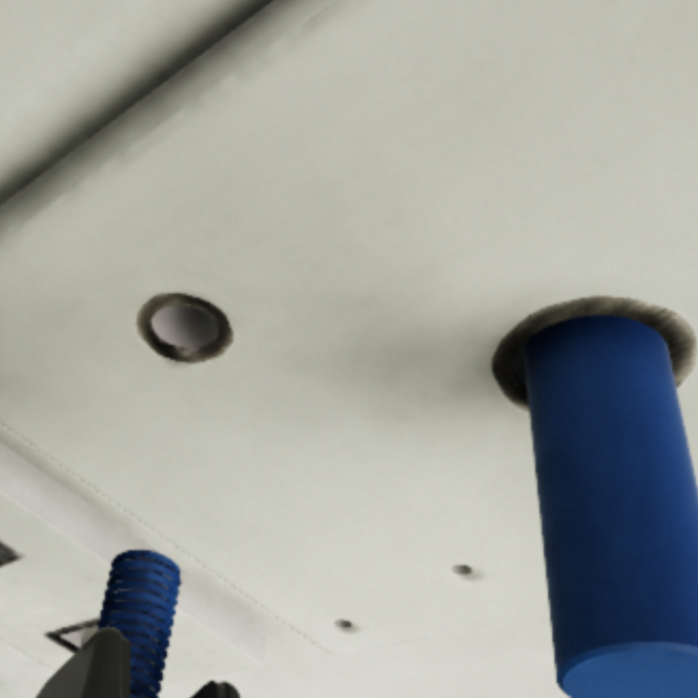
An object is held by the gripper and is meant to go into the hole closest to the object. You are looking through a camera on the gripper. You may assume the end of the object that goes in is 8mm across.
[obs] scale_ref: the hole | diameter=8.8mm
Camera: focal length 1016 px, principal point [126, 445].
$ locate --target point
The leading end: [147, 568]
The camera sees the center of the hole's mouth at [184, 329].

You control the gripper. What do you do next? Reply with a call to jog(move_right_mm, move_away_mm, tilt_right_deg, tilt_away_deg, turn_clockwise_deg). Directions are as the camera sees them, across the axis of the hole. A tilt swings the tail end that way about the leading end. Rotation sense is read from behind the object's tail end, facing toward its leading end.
jog(-1.8, -2.7, 0, 1, 0)
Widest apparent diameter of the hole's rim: 69 px
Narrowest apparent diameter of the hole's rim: 46 px
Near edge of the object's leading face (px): [151, 550]
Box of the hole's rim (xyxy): [150, 305, 218, 352]
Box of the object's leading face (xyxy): [112, 549, 182, 586]
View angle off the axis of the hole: 48.2°
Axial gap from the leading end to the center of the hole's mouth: 33.9 mm
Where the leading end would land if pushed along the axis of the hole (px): [194, 345]
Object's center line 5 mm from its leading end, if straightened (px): [138, 608]
